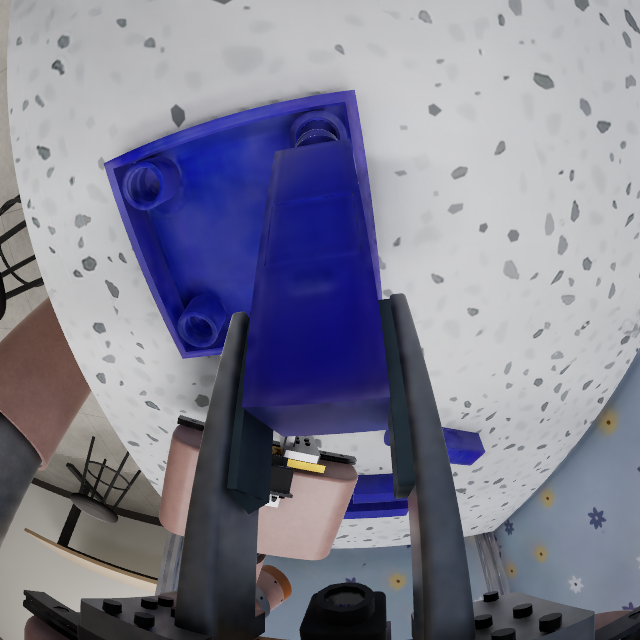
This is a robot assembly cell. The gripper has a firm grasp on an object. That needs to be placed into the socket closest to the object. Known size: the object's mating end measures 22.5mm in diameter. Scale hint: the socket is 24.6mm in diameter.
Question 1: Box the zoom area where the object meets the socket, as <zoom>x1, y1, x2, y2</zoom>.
<zoom>170, 0, 440, 270</zoom>
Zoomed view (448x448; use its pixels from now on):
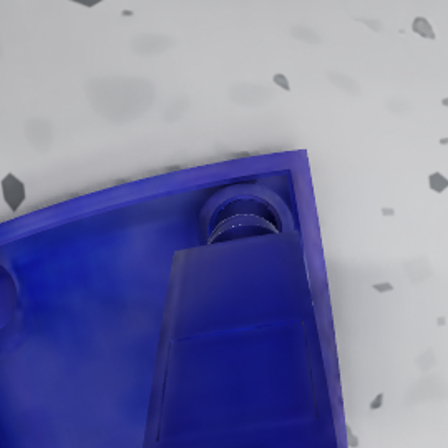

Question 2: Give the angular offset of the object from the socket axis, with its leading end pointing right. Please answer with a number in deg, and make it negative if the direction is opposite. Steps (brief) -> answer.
Leading end at [244, 244]
50 mm back along its center line: [248, 348]
If it were straight, that would be at [239, 256]
The difference has a component of 7.5 px right
At about 4.79 px/mm, that's 7.5 / 4.79 = 1.6 mm
Its tail end leans asin(1.6 / 50) = 2° that way, so its leading end points left
So: -2

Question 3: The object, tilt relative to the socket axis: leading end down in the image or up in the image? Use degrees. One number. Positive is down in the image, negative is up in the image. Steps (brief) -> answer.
Leading end at [244, 244]
50 mm back along its center line: [248, 348]
If it were straight, that would be at [239, 256]
The difference has a component of 95.9 px down in the image
At about 4.59 px/mm, that's 95.9 / 4.59 = 20.9 mm
Its tail end leans asin(20.9 / 50) = 25° that way, so its leading end points up in the image
So: -25

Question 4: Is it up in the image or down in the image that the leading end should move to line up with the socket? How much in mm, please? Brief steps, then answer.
Leading end at [244, 244], socket at [245, 229]
Gap along the axis ≈ 27.9 mm
Pushed straight in, it lands at [246, 239]
Its miss has a component of 10.2 px down in the image
Scale that way ≈ 2.84 px/mm
Offset = 10.2 / 2.84 = 3.6 mm
So: 3.6 mm up
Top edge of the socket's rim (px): [245, 193]
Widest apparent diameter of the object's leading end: 72 px
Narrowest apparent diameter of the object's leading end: 60 px
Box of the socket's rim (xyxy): [207, 194, 282, 265]
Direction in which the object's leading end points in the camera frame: [-0.02, -0.85, 0.53]
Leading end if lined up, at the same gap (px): [243, 232]
